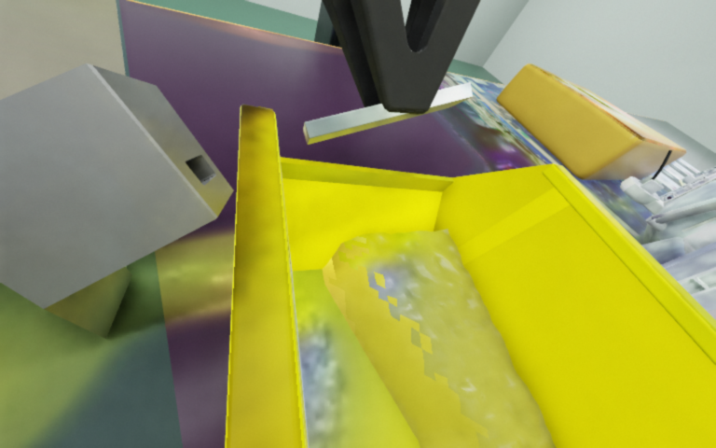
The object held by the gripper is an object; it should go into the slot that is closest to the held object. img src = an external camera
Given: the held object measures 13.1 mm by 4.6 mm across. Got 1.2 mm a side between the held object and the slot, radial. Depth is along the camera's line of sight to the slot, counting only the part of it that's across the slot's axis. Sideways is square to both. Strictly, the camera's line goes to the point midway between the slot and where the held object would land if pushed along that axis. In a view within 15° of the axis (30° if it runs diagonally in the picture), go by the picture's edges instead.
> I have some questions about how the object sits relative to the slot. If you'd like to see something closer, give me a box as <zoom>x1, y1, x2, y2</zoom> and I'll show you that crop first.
<zoom>140, 0, 450, 310</zoom>
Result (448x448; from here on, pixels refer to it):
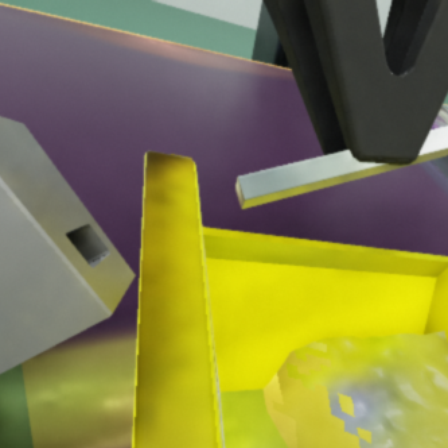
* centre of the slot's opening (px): [90, 244]
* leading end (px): [239, 194]
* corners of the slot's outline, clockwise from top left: [64, 233], [88, 223], [110, 252], [92, 269]
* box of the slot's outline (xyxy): [64, 223, 110, 269]
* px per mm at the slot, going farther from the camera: 1.7
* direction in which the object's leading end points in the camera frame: [-0.93, 0.32, -0.19]
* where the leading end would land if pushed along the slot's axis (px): [105, 262]

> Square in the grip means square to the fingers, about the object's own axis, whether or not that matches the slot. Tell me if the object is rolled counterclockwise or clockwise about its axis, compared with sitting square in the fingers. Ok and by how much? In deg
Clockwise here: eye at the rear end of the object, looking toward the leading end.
6.1° clockwise

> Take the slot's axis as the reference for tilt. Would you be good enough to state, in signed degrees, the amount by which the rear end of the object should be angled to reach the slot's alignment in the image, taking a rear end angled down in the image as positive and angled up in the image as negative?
-11.6°

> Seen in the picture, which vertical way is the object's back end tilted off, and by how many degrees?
Down, 11.6°

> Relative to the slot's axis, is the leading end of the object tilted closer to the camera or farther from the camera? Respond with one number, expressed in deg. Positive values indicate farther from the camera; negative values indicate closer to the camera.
-0.6

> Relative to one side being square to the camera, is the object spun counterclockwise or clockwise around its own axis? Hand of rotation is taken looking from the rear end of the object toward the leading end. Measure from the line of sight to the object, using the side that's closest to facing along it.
clockwise

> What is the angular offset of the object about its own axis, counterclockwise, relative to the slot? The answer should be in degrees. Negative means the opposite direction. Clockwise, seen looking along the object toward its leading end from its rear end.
-12.2

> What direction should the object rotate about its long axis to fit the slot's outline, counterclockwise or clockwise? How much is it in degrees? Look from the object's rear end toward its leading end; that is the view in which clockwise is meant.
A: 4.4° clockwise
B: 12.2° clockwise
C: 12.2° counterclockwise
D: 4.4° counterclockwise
C
